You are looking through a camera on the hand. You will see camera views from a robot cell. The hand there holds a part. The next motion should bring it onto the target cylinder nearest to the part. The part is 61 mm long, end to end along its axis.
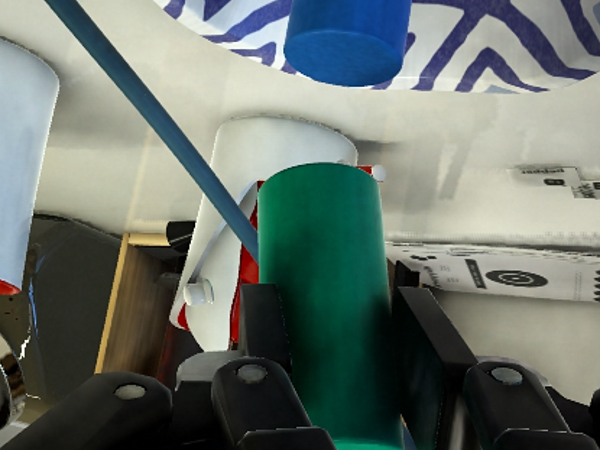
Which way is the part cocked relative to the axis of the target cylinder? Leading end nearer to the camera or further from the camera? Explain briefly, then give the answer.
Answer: If it were straight, the part would be seen about 73° from end-on
It's seen about 61° from end-on
Its back end leans 73 - 61 = 12° nearer to the camera, so its leading end points further from the camera
Answer: Further

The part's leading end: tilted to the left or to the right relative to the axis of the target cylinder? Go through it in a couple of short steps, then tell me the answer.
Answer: Leading end at (318, 192)
50 mm back along its center line: (330, 404)
If it were straight, that would be at (281, 408)
The difference has a component of 45.7 px to the right
At about 4.74 px/mm, that's 45.7 / 4.74 = 9.6 mm
Its back end leans asin(9.6 / 50) = 11° that way, so its leading end points to the left
Answer: Left

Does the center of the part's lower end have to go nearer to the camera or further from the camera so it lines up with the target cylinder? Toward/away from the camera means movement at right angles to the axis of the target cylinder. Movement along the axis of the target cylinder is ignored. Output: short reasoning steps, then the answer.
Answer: Leading end at (318, 192), target cylinder at (341, 62)
Gap along the axis ≈ 34.0 mm
Pushed straight on, it lands at (340, 59)
Its miss has a component of 3.4 px nearer to the camera
Scale that way ≈ 1.83 px/mm
Offset = 3.4 / 1.83 = 1.9 mm
Answer: Further
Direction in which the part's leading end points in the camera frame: [-0.01, -0.90, 0.45]
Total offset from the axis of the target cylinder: 1.9 mm
